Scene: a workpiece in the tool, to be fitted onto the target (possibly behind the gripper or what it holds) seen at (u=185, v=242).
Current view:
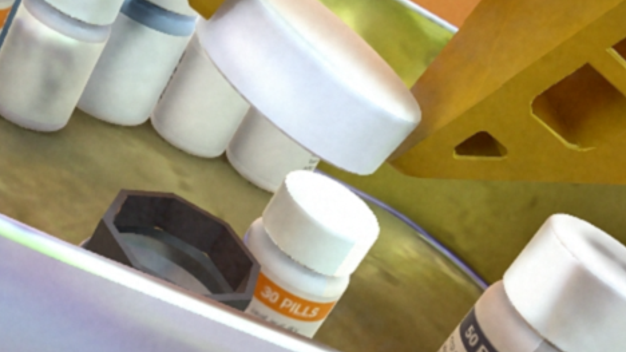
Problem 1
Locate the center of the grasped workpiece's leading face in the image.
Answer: (286, 95)
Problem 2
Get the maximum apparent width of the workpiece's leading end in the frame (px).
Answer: 234 px
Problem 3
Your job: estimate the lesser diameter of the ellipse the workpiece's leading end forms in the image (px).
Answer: 60 px
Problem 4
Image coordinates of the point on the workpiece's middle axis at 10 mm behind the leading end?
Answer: (332, 42)
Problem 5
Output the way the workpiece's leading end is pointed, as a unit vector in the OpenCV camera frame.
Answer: [-0.64, 0.70, 0.32]
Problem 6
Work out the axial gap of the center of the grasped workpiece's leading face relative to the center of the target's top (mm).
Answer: 29.9 mm
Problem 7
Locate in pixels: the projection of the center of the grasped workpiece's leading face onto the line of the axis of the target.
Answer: (277, 85)
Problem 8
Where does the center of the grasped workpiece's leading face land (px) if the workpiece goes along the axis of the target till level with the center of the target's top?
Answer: (193, 252)
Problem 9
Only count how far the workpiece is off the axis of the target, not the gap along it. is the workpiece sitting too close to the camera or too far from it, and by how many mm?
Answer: too close to the camera, 1.3 mm
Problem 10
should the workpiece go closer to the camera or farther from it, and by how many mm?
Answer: farther from the camera, 1.3 mm
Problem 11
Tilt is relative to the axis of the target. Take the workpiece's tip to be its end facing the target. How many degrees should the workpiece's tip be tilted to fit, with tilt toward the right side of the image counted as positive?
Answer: 9.6°
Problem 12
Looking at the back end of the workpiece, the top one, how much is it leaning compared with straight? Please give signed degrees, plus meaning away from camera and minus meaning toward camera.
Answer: +3.8°
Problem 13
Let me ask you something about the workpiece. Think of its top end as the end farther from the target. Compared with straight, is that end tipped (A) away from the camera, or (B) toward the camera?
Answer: A
